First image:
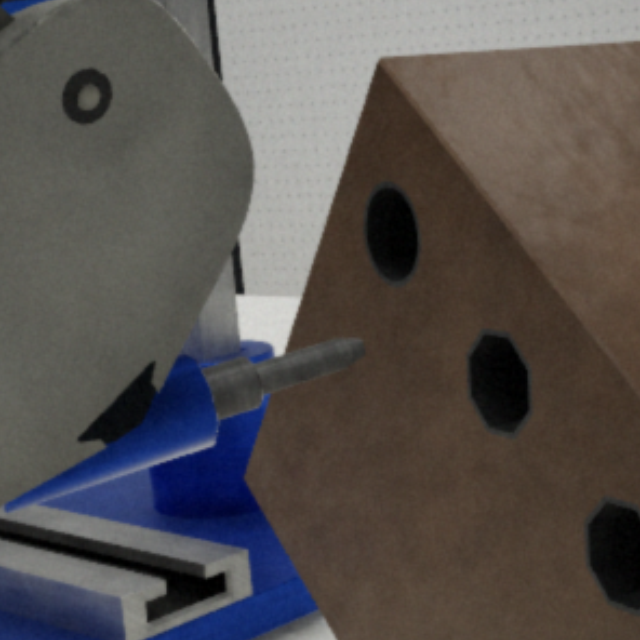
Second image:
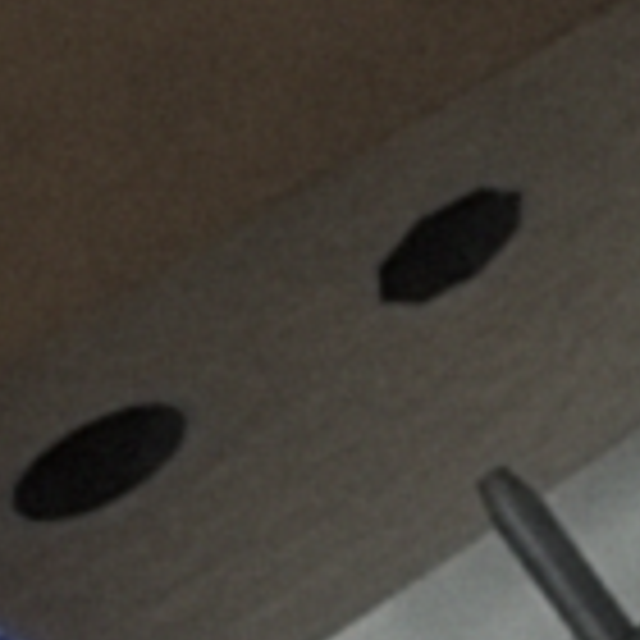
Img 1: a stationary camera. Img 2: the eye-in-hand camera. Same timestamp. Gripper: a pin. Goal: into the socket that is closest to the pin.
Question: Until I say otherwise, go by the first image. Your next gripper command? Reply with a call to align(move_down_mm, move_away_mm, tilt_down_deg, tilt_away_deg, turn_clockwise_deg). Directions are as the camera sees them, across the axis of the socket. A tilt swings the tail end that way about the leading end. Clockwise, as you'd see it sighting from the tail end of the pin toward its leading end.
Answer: align(7.8, -3.5, -7, -7, 0)
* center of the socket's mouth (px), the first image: [498, 383]
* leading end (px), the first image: [360, 347]
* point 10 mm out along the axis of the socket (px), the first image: [435, 396]
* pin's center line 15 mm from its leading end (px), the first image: [252, 381]
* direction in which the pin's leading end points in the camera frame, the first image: [0.87, -0.31, 0.40]
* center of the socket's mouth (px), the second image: [450, 247]
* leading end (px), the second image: [490, 474]
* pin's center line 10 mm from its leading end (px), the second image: [572, 587]
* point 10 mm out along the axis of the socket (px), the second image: [528, 348]
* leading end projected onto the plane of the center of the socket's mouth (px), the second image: [352, 292]
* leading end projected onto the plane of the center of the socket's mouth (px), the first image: [472, 327]
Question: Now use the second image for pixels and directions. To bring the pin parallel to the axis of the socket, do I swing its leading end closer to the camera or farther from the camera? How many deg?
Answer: 10° farther
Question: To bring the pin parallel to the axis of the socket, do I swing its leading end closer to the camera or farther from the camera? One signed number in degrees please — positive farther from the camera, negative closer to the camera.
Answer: 10
